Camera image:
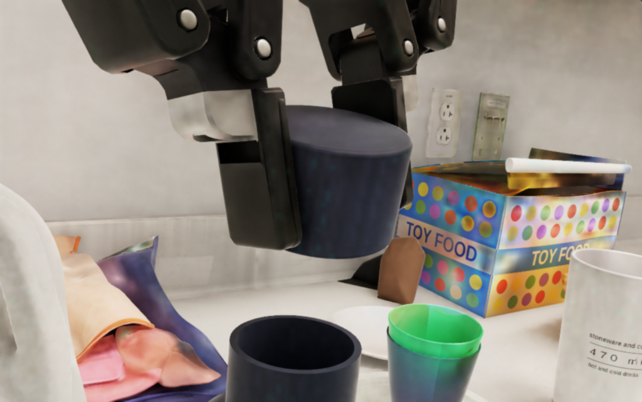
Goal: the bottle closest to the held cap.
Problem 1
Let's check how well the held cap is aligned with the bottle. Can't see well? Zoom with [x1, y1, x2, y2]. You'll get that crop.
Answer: [90, 30, 460, 400]
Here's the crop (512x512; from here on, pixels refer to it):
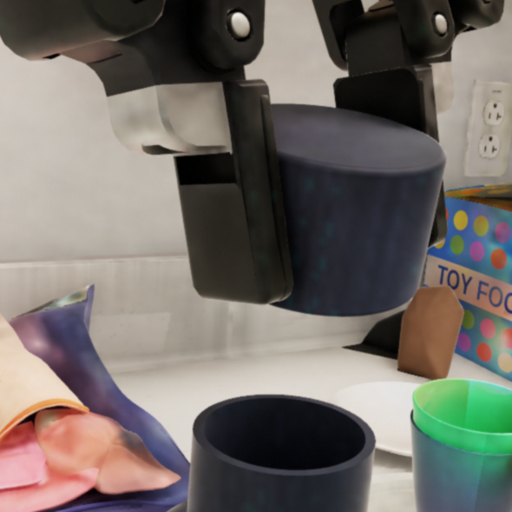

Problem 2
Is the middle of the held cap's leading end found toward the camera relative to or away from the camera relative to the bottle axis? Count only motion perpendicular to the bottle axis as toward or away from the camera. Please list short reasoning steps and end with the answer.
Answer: Bottom at x=314, y=267, bottle at x=284, y=430
Gap along the axis ≈ 31.9 mm
Pushed straight on, it lands at x=300, y=416
Its miss has a component of 15.8 px away from the camera
Scale that way ≈ 2.08 px/mm
Offset = 15.8 / 2.08 = 7.6 mm
Answer: away

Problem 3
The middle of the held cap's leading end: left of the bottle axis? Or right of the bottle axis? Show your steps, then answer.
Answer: Bottom at x=314, y=267, bottle at x=284, y=430
Gap along the axis ≈ 31.9 mm
Pushed straight on, it lands at x=300, y=416
Its miss has a component of 14.1 px right
Scale that way ≈ 4.91 px/mm
Offset = 14.1 / 4.91 = 2.9 mm
Answer: right

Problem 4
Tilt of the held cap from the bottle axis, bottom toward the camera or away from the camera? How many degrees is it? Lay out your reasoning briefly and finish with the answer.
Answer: If it were straight, the held cap would be seen about 77° from end-on
It's seen about 66° from end-on
Its upper end leans 77 - 66 = 11° toward the camera, so its bottom points away from the camera
Answer: away, 11°

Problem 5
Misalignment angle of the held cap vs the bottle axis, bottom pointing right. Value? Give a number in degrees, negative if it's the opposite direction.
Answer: -3

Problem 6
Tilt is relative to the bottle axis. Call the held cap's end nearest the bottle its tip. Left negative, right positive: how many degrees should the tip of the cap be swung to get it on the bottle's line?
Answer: 3°

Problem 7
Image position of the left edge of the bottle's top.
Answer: x=192, y=422

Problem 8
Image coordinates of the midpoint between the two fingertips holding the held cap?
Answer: x=331, y=277

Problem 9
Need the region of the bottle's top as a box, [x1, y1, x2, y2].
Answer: [192, 394, 375, 475]

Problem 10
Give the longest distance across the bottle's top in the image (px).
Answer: 183 px

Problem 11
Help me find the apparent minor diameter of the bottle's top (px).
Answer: 80 px

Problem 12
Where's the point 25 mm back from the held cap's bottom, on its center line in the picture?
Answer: x=333, y=148

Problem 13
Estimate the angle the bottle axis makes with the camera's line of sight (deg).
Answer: 65°

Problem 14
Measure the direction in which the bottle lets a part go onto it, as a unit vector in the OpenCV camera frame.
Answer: [-0.09, 0.98, 0.20]

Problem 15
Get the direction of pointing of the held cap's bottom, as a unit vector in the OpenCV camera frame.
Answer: [-0.15, 0.91, 0.38]

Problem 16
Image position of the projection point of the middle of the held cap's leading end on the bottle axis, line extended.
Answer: x=299, y=275
